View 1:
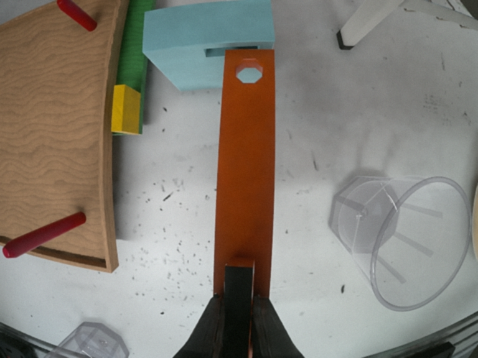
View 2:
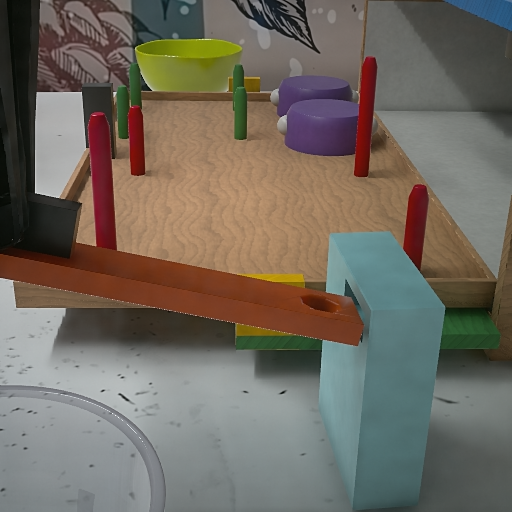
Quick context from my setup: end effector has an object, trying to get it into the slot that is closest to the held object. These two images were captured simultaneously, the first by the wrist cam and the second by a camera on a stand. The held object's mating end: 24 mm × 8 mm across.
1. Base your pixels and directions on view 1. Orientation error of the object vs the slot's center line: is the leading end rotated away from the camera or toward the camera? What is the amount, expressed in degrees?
Away, 13 deg
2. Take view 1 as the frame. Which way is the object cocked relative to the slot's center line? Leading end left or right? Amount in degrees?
Right, 5 deg
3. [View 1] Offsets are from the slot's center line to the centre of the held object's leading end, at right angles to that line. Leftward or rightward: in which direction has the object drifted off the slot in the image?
Rightward
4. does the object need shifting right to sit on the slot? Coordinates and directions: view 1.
no
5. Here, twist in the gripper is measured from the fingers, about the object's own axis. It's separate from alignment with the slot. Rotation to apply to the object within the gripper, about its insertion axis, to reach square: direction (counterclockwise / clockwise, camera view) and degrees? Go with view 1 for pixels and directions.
clockwise, 6°
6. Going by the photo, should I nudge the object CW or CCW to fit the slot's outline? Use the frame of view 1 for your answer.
Nudge it 5° CW.
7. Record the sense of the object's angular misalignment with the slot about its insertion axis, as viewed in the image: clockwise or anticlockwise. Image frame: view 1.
anticlockwise
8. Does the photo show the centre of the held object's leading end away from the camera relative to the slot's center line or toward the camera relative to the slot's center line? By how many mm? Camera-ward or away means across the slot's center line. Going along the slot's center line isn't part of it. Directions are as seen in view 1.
Toward, 0.3 mm
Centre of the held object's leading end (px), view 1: x=250, y=53
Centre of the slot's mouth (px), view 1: x=231, y=51
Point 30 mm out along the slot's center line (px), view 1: x=235, y=108
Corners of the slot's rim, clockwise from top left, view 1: x=203, y=49, x=259, y=45, x=258, y=54, x=206, y=57
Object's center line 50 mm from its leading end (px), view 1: x=247, y=149
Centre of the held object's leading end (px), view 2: x=354, y=321
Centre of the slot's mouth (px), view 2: x=353, y=309
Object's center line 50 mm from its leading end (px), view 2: x=210, y=292
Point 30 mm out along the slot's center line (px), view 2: x=268, y=313
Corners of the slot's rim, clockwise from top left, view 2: x=345, y=278, x=364, y=314, x=362, y=343, x=343, y=305
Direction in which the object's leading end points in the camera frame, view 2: [0.97, 0.20, 0.13]
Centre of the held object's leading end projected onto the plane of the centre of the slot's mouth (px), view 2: x=360, y=320
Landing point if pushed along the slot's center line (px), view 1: x=249, y=50
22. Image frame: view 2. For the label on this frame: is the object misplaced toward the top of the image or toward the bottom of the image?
Bottom
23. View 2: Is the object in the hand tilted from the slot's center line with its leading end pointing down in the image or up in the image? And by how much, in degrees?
Down, 13 deg
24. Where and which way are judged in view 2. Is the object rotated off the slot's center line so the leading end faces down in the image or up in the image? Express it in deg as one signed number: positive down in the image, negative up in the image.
13
